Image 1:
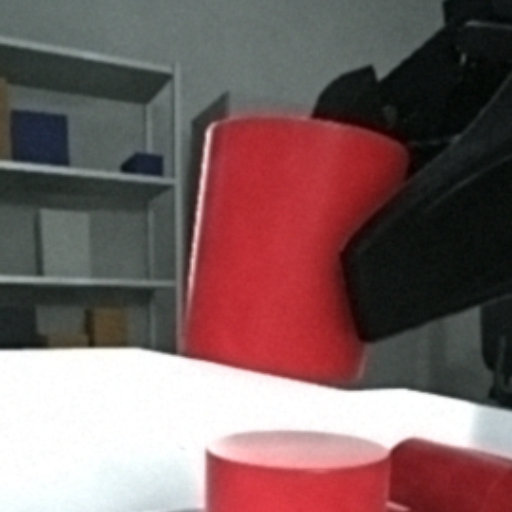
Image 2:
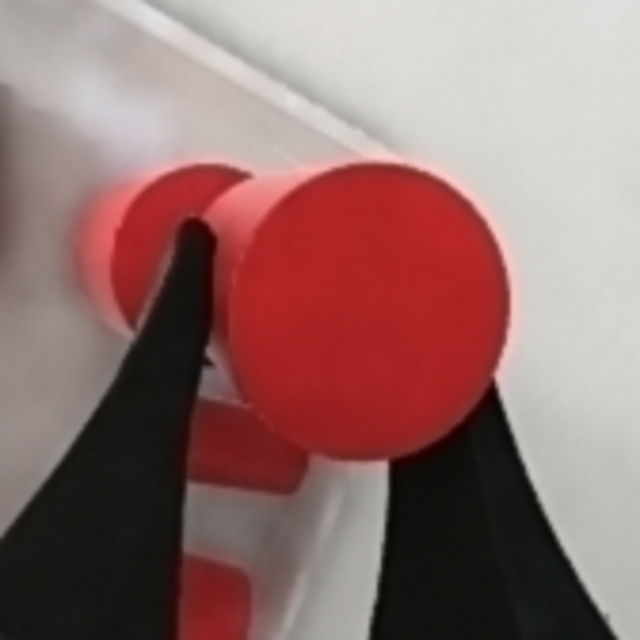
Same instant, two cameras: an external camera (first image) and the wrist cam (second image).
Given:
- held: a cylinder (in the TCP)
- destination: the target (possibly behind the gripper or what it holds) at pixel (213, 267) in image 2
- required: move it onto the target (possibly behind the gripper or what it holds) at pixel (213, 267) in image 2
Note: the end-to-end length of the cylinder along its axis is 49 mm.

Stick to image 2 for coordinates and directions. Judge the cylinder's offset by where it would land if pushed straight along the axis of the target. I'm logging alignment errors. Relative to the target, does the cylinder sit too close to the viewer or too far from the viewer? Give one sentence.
It sits too far from the viewer.
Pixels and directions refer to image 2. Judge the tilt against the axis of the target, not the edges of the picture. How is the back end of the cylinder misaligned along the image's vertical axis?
Tilted down
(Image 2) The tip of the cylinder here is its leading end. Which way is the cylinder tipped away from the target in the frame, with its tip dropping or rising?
rising
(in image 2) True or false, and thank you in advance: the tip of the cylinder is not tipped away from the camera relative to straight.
False
